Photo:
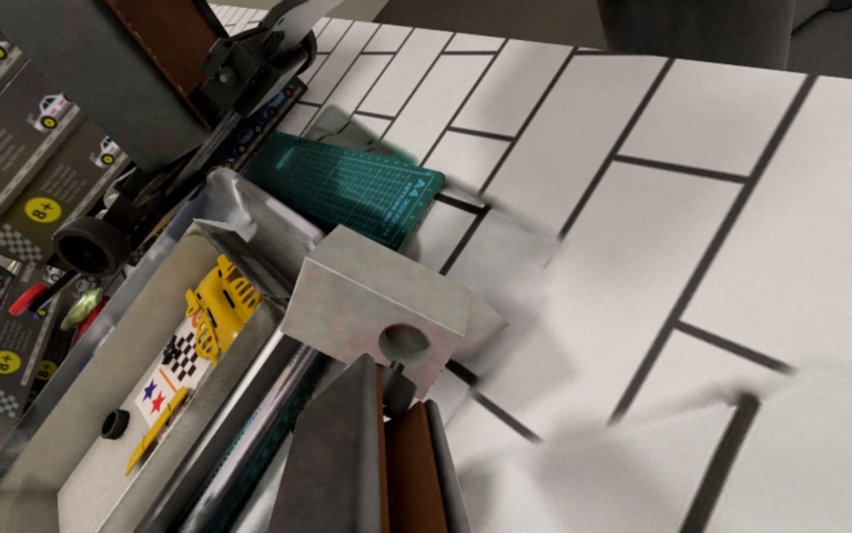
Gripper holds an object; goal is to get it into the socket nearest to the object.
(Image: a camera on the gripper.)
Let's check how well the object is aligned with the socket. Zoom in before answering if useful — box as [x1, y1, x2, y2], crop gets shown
[320, 250, 500, 430]
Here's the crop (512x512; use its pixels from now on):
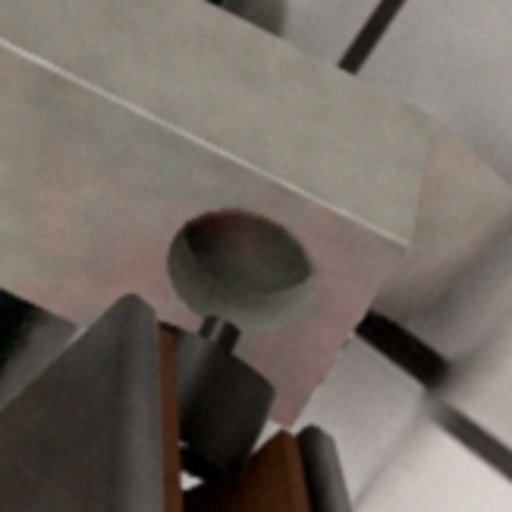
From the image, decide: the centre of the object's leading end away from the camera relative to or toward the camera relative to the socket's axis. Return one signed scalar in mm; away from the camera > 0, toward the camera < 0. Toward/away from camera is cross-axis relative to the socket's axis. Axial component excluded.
-8.0
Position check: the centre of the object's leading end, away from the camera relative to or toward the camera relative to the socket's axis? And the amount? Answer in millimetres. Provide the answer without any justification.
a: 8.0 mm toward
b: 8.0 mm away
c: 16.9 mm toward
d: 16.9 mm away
a
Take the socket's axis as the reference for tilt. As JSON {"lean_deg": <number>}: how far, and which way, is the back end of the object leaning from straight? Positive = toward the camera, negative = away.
{"lean_deg": -34}
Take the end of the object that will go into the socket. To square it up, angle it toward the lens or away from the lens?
Away from the lens
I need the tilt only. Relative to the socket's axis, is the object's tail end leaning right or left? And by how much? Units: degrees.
Left, 7°
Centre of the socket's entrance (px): [240, 273]
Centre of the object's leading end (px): [223, 325]
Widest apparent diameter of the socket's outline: 150 px
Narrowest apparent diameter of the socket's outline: 119 px
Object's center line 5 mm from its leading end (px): [200, 370]
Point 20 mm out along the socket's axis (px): [196, 391]
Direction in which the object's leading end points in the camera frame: [0.43, -0.77, 0.47]
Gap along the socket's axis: 18.5 mm
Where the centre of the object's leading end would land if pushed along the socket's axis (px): [262, 221]
